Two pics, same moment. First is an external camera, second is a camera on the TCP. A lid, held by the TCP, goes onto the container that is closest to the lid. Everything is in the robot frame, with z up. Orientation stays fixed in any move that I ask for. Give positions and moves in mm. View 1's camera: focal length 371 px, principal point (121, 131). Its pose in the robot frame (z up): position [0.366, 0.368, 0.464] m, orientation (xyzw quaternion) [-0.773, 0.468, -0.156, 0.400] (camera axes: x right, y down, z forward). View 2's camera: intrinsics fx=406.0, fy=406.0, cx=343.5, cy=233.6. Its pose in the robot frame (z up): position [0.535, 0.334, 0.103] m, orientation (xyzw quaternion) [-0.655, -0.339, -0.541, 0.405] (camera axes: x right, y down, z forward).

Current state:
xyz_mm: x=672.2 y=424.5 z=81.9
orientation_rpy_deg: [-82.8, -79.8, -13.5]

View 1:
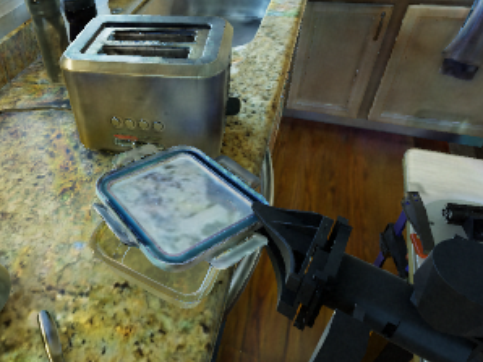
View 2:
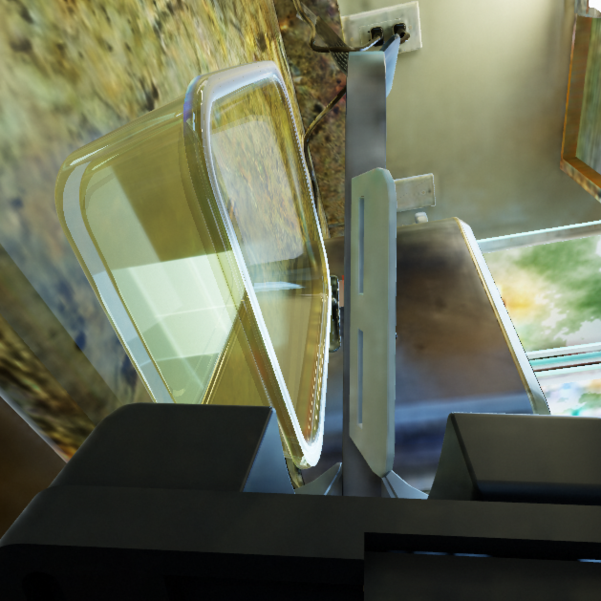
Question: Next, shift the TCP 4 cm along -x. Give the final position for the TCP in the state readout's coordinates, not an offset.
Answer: x=632.2 y=424.5 z=81.9
